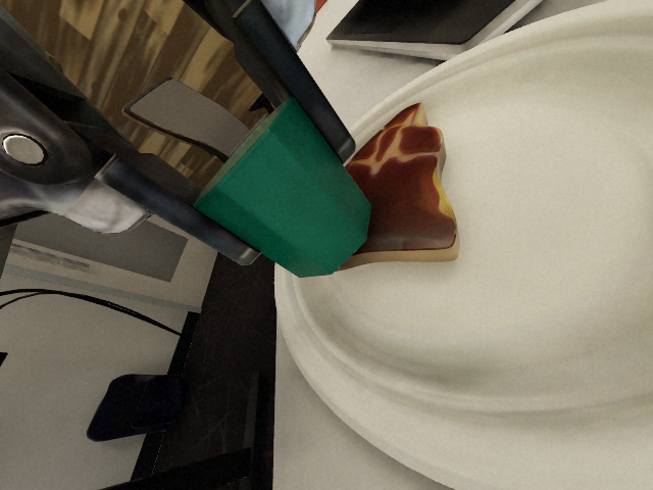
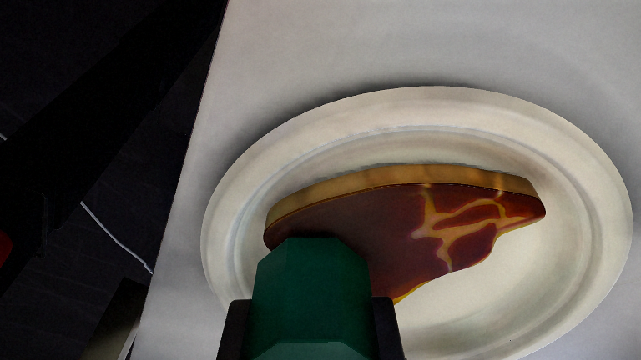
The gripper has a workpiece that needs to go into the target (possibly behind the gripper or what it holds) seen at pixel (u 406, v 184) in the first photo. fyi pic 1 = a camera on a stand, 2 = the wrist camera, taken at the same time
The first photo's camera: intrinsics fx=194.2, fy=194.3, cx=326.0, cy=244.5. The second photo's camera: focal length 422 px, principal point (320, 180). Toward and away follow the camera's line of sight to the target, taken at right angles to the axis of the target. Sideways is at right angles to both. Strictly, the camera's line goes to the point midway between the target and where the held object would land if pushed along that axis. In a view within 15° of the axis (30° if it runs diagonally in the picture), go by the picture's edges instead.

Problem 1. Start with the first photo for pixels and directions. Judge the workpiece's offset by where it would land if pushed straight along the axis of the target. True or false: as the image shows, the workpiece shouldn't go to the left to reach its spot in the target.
True
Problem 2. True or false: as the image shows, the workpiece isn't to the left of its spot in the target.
False
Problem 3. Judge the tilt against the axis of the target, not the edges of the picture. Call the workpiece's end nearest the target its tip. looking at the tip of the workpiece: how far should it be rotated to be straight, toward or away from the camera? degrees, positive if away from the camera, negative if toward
+6°
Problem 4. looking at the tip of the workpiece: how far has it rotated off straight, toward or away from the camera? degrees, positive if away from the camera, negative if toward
-6°
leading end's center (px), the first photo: (327, 234)
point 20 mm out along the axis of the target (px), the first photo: (385, 142)
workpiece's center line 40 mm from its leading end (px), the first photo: (240, 151)
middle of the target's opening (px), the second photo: (405, 278)
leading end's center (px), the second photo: (312, 277)
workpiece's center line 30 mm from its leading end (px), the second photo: (312, 352)
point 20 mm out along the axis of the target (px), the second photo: (412, 326)
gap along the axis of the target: 6.7 mm
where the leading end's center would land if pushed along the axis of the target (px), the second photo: (313, 263)
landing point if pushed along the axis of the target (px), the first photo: (337, 242)
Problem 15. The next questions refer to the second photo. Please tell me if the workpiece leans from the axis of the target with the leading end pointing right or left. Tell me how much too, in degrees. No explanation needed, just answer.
left, 4°
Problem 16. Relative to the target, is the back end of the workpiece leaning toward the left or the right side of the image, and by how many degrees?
Toward the right side, 4 degrees
